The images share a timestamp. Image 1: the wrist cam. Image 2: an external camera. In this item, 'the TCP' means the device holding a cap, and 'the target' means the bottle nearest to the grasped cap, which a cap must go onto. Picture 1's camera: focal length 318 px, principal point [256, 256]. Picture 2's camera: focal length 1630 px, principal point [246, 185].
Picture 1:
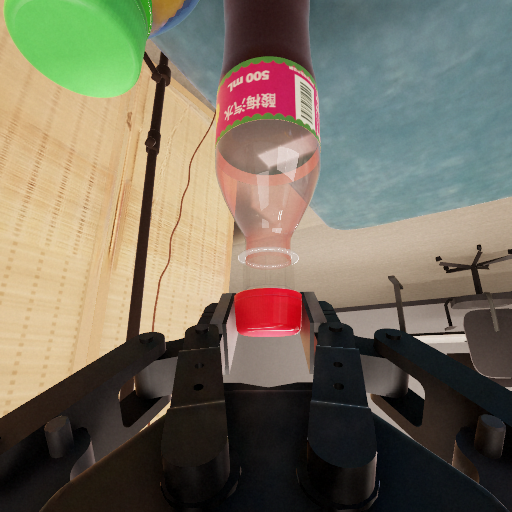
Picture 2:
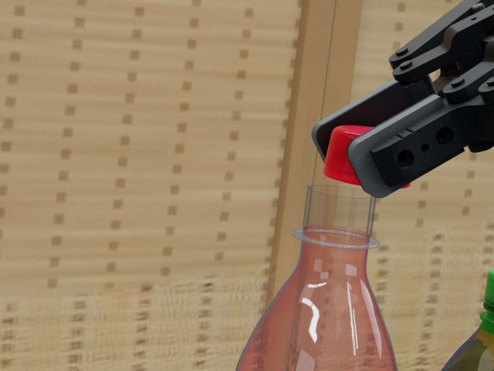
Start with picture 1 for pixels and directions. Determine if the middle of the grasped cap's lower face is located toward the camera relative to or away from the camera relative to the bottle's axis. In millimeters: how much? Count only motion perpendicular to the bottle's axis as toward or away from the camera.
toward, 9.1 mm
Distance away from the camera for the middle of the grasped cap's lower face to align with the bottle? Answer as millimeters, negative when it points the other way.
9.1
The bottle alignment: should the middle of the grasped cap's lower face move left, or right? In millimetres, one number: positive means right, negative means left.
0.3
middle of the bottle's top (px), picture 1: [268, 290]
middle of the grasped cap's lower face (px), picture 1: [267, 295]
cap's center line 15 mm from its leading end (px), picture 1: [268, 327]
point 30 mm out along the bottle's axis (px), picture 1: [269, 352]
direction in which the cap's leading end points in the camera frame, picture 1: [-0.01, -0.94, 0.35]
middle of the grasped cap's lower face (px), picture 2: [366, 180]
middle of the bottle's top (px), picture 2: [341, 191]
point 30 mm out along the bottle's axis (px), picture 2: [352, 108]
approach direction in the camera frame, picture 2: [-0.11, 0.98, 0.15]
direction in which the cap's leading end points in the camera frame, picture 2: [-0.13, 0.98, 0.16]
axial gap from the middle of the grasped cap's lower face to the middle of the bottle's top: 4.8 mm
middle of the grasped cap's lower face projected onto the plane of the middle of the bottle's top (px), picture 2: [364, 192]
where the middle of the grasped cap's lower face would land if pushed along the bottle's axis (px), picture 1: [267, 286]
